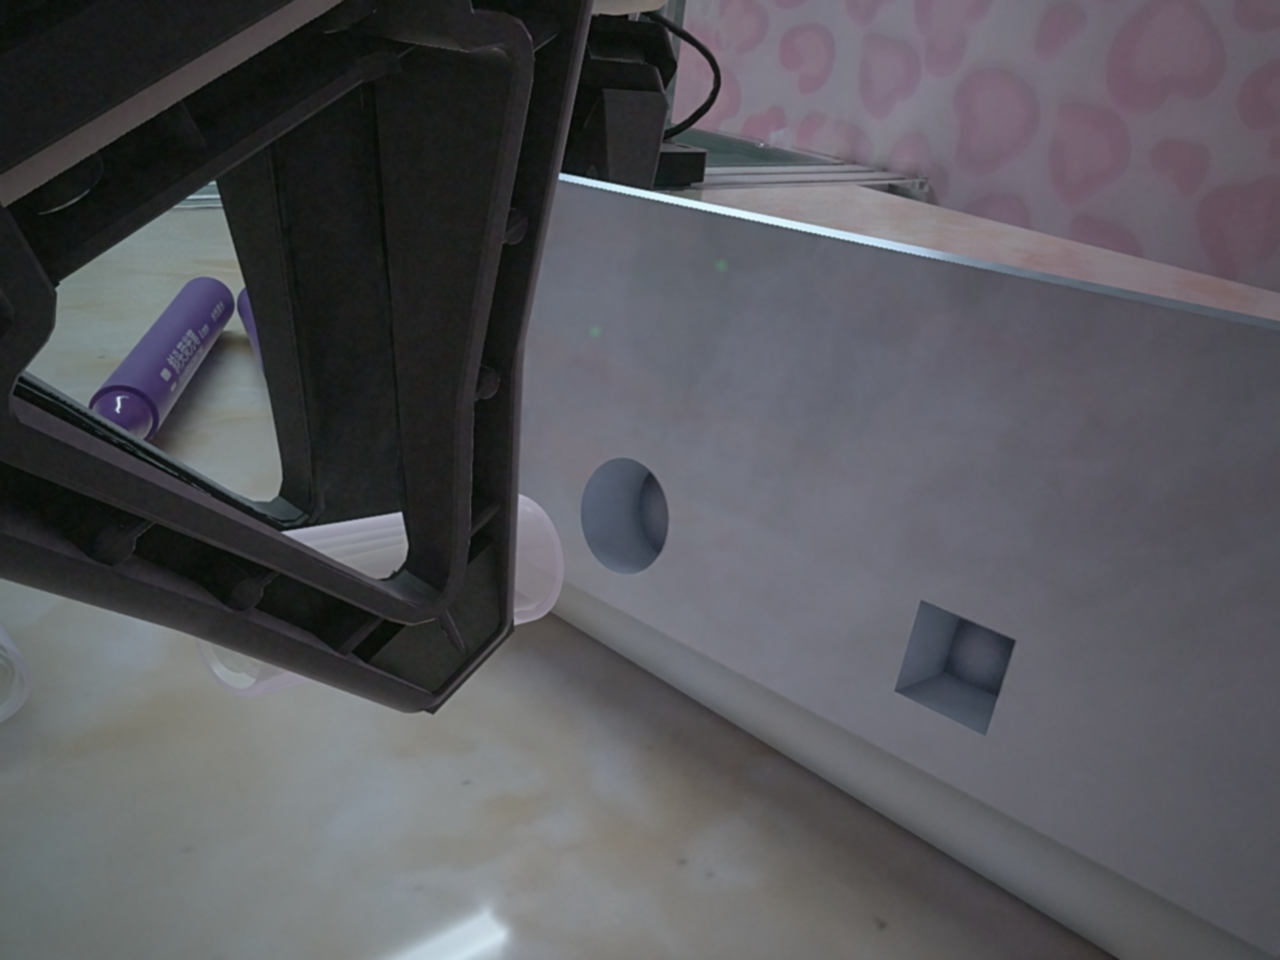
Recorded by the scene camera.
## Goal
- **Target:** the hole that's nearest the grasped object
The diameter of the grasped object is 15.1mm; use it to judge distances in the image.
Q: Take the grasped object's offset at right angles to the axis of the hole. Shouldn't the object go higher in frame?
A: Yes
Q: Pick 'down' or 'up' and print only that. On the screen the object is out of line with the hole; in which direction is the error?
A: down
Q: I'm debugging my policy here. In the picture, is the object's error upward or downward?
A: Downward
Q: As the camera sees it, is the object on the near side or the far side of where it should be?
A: the near side
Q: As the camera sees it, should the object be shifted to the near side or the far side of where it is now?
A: the far side
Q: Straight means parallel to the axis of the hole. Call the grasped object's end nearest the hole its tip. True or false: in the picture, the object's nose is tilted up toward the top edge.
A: True
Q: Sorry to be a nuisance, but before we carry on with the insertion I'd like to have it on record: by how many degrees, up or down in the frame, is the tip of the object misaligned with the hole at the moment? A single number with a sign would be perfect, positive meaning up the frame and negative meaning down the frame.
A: +4°
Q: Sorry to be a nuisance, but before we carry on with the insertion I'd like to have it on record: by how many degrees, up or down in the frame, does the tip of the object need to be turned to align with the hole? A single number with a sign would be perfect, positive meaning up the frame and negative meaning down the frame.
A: -4°
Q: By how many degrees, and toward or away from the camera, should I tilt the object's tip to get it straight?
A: 2 degrees, away from the camera.
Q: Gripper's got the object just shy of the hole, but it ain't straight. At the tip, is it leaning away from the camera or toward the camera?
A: Toward
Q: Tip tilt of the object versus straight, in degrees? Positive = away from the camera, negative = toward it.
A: -2°
